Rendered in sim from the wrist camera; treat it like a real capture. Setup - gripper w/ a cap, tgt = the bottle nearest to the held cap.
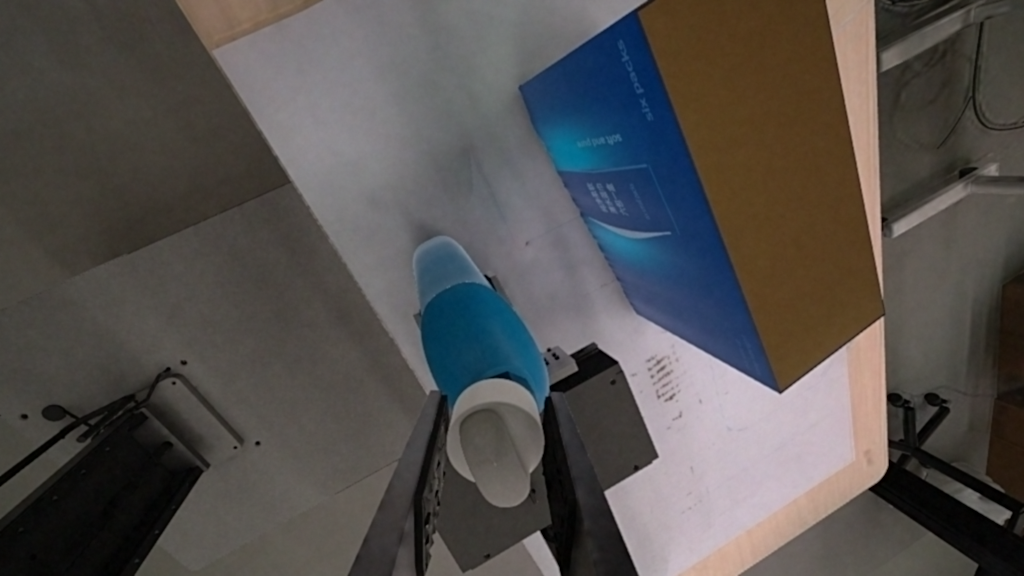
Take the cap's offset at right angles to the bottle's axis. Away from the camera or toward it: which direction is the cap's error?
Toward the camera.

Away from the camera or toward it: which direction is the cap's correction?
Away from the camera.

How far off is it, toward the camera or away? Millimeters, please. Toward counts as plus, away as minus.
+13.9 mm

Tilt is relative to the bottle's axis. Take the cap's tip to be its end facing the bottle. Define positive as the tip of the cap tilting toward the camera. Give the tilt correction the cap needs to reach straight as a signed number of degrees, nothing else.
6

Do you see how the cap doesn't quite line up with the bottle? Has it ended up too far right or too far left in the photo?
It's ended up too far left.

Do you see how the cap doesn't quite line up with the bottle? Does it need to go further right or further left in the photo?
It needs to go further right.

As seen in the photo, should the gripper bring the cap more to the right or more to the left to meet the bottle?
It should bring it more to the right.

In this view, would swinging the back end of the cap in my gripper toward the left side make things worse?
Yes

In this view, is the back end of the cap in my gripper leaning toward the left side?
Yes

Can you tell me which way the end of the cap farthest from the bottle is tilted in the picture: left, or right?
Left
